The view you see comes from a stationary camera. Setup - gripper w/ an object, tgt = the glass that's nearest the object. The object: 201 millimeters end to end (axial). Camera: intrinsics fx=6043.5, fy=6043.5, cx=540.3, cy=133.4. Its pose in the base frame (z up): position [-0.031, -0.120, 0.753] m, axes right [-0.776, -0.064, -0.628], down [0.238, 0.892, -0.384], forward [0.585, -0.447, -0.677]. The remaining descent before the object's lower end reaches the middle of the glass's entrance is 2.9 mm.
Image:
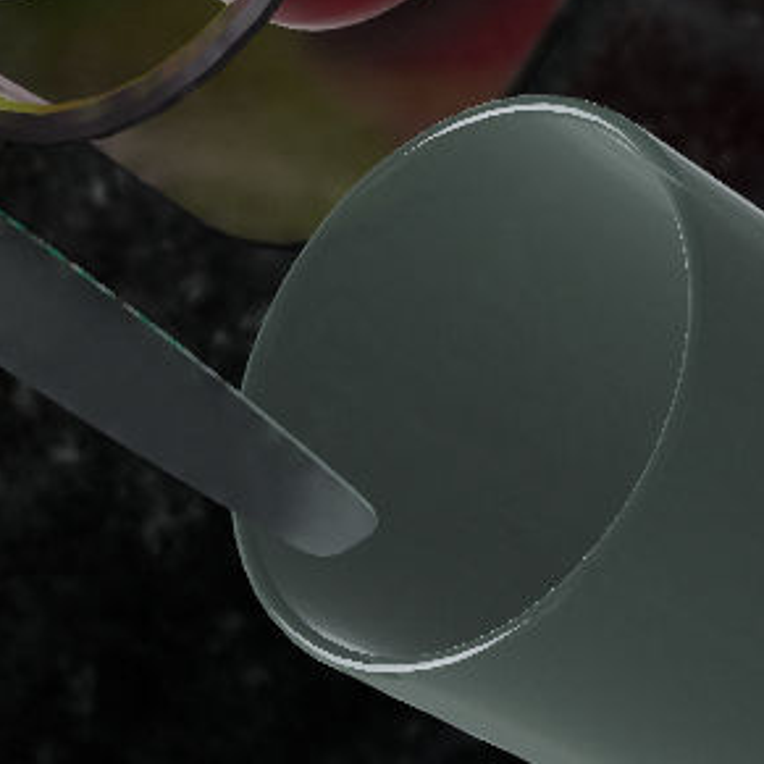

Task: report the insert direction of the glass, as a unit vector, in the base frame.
[0.00, 0.00, -1.00]
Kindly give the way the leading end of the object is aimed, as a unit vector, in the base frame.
[0.00, 0.09, -1.00]
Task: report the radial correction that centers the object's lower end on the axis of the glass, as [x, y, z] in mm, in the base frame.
[-10.2, -17.7, 0.0]
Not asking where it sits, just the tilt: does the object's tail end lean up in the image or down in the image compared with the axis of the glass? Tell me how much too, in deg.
up, 4 deg
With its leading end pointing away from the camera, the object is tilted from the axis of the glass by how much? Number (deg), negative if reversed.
-3
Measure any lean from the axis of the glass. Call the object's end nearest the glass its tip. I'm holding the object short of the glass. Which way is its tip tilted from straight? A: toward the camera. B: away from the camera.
A
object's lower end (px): [356, 540]
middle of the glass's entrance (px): [459, 379]
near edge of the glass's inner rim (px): [642, 474]
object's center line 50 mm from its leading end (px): [43, 333]
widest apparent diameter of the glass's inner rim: 581 px
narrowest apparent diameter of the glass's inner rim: 391 px
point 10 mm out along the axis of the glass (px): [399, 346]
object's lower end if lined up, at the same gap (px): [441, 369]
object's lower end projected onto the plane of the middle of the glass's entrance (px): [374, 549]
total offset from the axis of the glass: 2.04 cm
